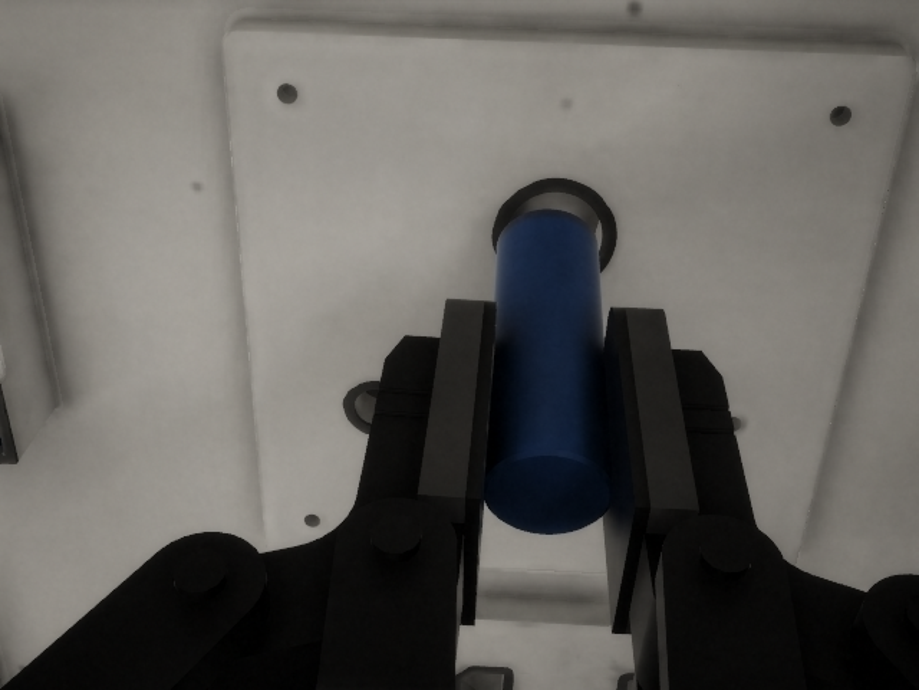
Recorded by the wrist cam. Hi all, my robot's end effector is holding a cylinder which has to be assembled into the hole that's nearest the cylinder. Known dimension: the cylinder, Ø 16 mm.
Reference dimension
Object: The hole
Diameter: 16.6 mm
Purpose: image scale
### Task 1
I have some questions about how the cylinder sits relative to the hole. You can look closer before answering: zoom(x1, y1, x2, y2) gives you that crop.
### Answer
zoom(210, 0, 760, 550)
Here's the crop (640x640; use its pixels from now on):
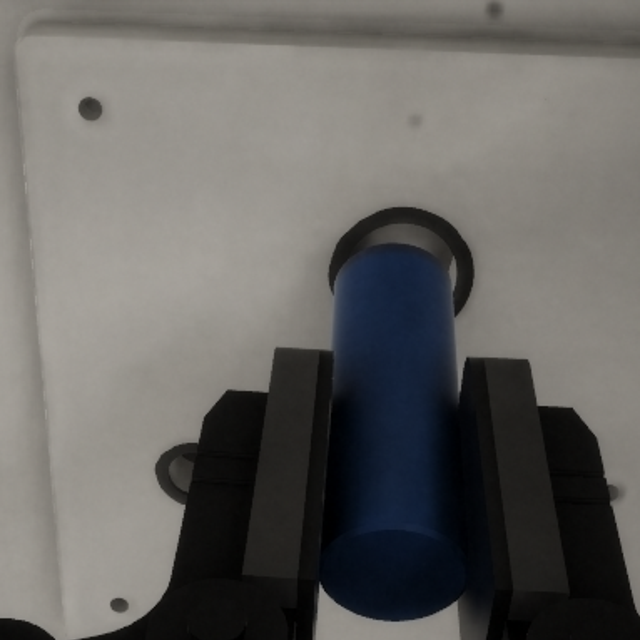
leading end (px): (392, 289)
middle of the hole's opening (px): (400, 275)
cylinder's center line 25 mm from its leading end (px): (392, 414)
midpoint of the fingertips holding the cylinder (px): (394, 454)
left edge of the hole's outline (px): (344, 279)
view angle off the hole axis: 24°
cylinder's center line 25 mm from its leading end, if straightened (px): (397, 378)
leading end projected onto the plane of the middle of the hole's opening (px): (390, 240)
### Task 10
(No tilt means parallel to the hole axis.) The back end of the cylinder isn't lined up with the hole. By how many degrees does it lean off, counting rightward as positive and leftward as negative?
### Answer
-2°
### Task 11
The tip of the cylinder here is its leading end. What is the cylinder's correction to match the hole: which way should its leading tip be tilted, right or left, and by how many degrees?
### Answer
Left, 2 degrees
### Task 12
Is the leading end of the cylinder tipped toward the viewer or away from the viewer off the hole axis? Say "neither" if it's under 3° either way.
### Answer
toward
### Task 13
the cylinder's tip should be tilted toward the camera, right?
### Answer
no
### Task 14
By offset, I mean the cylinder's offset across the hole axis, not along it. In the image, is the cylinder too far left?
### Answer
Yes
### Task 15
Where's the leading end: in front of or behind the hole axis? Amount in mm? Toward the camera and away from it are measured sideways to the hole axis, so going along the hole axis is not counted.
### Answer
in front, 6 mm
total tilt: 12°
